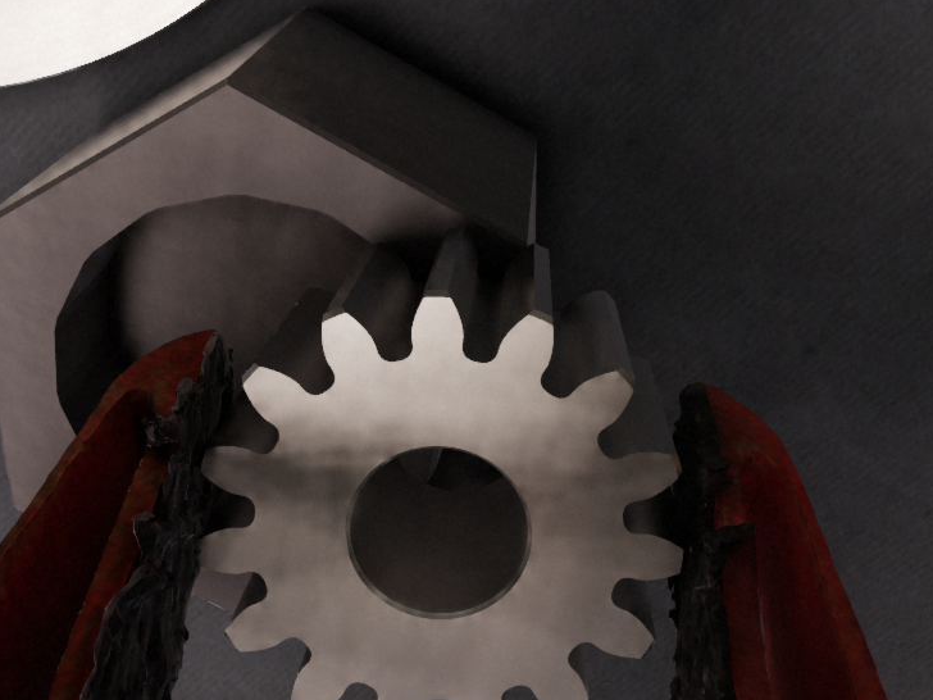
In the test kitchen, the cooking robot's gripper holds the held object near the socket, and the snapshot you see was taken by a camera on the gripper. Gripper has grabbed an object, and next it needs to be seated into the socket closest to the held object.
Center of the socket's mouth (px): (253, 385)
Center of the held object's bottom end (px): (457, 422)
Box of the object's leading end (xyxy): [260, 226, 656, 603]
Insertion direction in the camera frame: [0.05, -0.36, 0.93]
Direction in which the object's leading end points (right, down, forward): [0.02, -0.20, 0.98]
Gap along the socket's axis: 4.0 mm
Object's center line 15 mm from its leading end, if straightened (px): (443, 506)
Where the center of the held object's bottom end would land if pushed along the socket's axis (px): (460, 403)
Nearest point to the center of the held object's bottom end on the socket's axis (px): (244, 404)

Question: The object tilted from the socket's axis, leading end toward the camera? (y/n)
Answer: No

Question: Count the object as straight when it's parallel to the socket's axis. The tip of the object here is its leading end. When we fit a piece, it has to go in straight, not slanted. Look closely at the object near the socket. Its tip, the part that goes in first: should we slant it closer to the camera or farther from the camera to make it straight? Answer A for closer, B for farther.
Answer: A
